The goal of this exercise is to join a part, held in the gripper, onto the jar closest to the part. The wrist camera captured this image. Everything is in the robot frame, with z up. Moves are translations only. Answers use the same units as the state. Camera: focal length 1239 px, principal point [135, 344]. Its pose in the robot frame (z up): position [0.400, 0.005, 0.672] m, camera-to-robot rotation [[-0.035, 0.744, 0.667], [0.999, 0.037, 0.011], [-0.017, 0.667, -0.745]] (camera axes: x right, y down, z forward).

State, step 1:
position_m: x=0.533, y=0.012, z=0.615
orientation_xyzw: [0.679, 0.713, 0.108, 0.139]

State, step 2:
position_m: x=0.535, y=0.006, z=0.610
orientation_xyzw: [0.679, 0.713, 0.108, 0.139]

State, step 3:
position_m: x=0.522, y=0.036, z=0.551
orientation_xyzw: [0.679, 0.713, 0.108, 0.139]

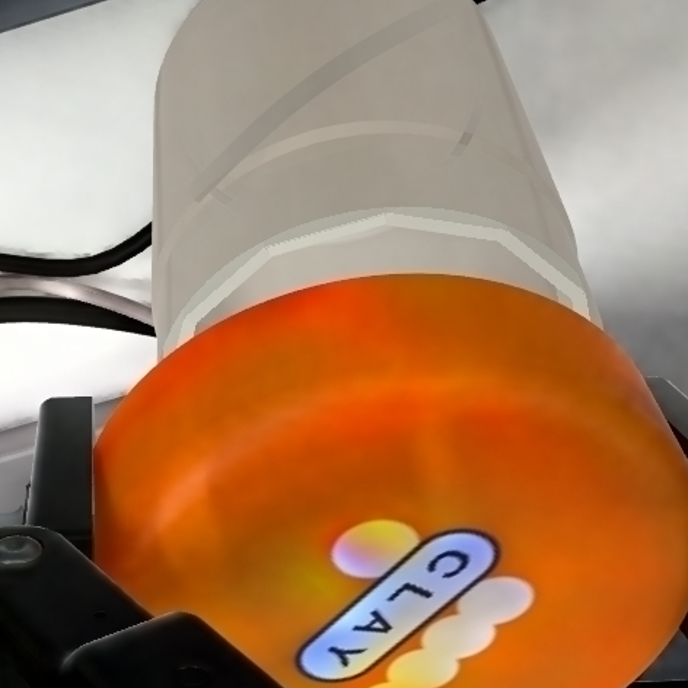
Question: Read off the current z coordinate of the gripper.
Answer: 0.551 m
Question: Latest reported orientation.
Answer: [0.679, 0.713, 0.108, 0.139]
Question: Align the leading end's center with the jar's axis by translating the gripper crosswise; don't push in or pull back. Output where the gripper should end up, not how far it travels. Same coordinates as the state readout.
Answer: x=0.533, y=0.043, z=0.551
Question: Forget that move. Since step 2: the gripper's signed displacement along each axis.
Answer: x=-0.013, y=0.030, z=-0.059
